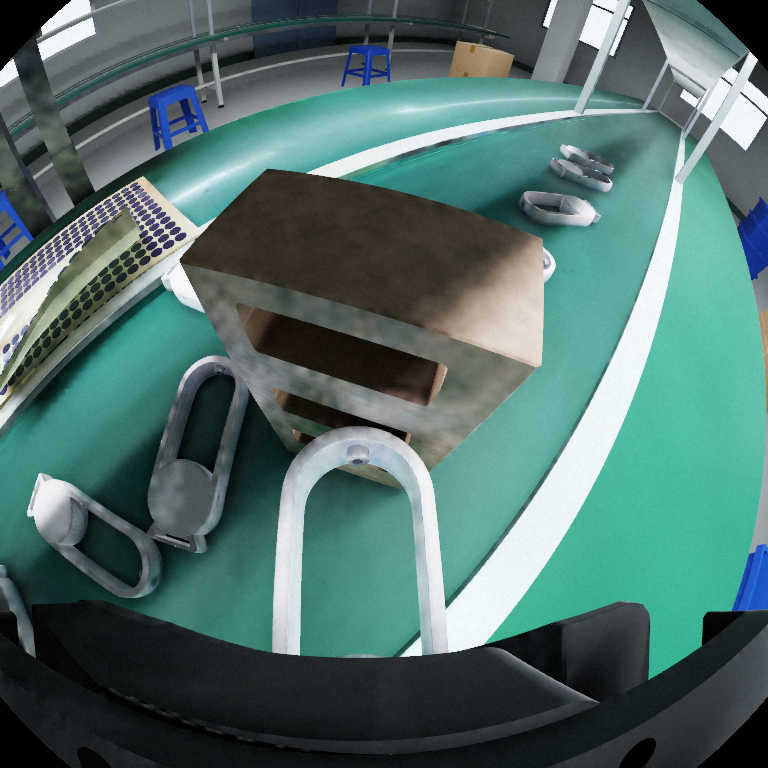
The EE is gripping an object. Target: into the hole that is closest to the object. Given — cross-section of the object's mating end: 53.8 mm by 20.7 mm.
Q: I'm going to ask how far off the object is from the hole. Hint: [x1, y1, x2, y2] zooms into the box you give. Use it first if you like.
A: [90, 300, 520, 730]
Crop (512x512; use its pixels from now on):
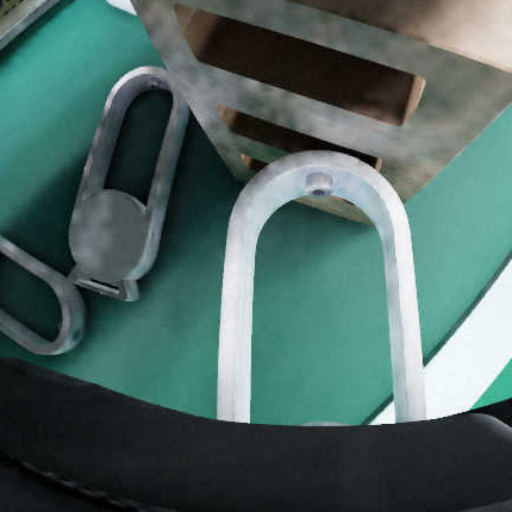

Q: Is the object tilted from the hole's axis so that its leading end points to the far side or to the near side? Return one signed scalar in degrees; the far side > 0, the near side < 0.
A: 15

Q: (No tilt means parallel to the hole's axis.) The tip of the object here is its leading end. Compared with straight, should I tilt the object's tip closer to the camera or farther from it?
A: Closer to the camera.

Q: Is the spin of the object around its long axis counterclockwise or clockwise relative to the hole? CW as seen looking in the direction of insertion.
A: counterclockwise

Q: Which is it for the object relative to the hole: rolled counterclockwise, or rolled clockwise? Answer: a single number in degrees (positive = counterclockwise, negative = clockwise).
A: 4

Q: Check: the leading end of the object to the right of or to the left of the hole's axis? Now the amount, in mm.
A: right, 8.8 mm

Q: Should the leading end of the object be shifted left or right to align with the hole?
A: left

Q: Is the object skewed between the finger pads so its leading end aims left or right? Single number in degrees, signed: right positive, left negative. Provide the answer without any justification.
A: -1
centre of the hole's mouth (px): (297, 144)
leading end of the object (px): (318, 161)
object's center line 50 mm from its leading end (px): (319, 313)
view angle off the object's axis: 61 deg
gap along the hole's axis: 3.7 mm
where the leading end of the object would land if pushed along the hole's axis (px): (322, 152)
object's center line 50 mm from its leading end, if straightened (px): (268, 305)
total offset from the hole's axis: 9.0 mm
